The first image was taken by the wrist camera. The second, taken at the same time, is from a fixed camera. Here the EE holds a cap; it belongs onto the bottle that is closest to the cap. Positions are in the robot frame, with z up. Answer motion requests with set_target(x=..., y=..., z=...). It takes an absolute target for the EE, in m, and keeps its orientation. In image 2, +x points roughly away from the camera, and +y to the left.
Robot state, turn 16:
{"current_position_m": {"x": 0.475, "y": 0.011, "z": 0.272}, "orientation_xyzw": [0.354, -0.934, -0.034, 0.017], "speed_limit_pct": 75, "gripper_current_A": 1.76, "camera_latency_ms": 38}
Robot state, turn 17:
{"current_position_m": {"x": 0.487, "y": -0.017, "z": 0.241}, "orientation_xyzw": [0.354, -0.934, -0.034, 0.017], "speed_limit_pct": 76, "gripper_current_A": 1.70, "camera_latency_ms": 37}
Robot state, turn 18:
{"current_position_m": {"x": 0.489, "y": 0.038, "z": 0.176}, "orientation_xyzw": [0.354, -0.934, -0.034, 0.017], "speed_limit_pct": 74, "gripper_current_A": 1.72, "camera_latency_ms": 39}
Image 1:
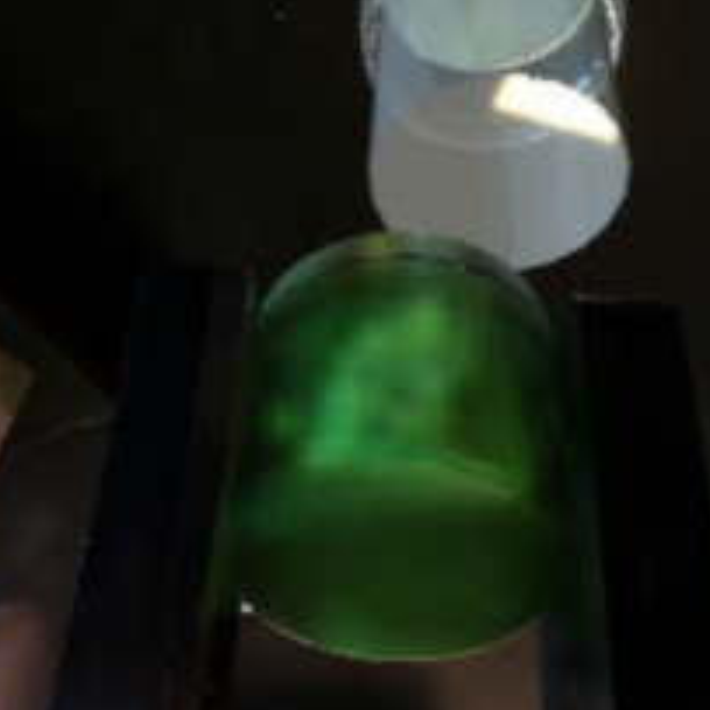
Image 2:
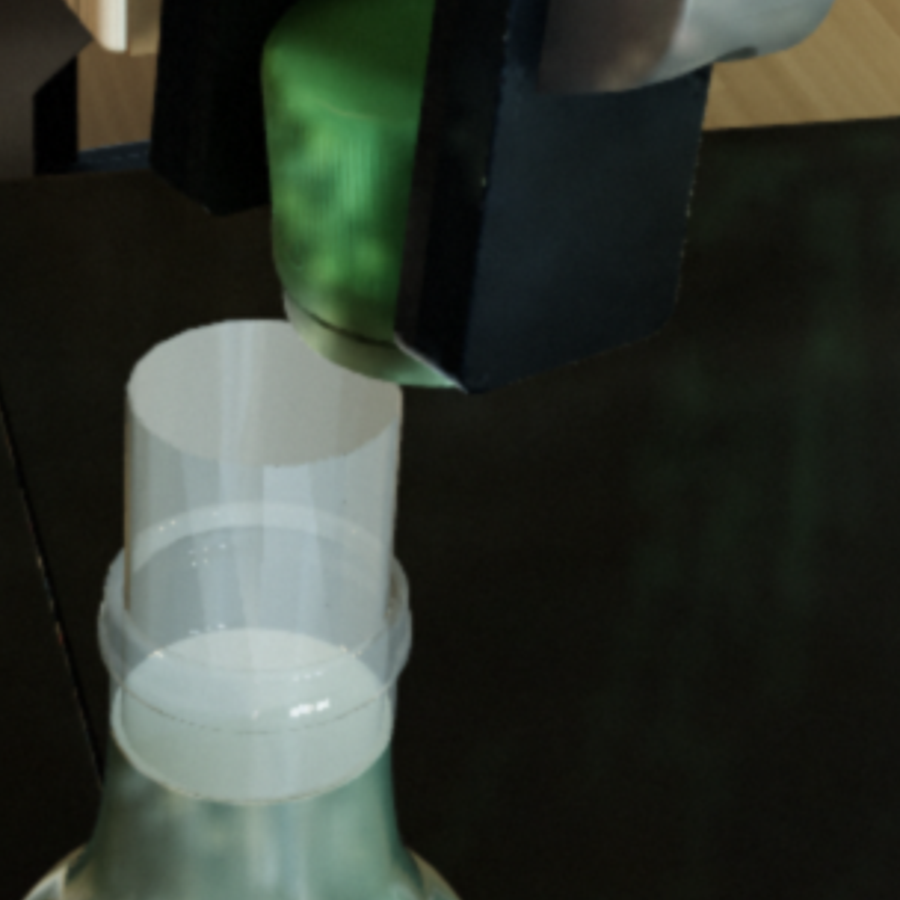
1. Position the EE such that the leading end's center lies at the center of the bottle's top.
set_target(x=0.486, y=0.051, z=0.168)
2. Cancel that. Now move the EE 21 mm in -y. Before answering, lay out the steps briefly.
Now at {"x": 0.489, "y": 0.038, "z": 0.176}
Move by {"x": 0.000, "y": -0.021, "z": 0.000}
x: 0.489 + 0.000 = 0.489
y: 0.038 - 0.021 = 0.017
z: 0.176 + 0.000 = 0.176
=> set_target(x=0.489, y=0.017, z=0.176)
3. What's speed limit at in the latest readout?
74%
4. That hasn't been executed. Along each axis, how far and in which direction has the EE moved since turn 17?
{"x": 0.002, "y": 0.055, "z": -0.065}
